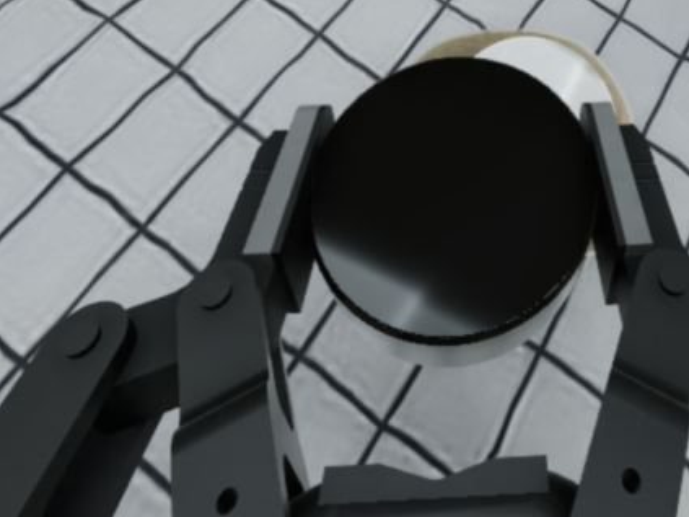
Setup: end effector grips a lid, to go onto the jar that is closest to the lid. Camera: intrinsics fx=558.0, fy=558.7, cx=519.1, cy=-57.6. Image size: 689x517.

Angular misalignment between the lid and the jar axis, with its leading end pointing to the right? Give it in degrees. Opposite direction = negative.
6
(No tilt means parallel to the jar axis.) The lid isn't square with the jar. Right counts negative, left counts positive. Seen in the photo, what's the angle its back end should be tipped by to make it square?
-6°
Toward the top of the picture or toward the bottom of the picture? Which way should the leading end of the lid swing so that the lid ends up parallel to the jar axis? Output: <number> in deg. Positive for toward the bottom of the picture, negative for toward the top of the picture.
-19
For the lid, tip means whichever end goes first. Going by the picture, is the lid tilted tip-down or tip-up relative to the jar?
tip-down
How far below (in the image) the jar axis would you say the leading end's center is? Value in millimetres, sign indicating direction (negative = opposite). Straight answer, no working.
25.1
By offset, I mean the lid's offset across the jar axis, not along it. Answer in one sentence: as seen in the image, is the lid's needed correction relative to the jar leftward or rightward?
Its needed correction is rightward.
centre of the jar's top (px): (533, 119)
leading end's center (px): (457, 206)
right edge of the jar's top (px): (617, 122)
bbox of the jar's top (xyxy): [445, 36, 616, 216]
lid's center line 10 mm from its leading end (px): (456, 187)
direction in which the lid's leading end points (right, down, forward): [-0.05, 0.74, 0.67]
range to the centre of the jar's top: 17.5 cm
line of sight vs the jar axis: 16°
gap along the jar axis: 19.7 mm
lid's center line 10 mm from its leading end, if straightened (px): (461, 203)
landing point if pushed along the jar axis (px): (452, 211)
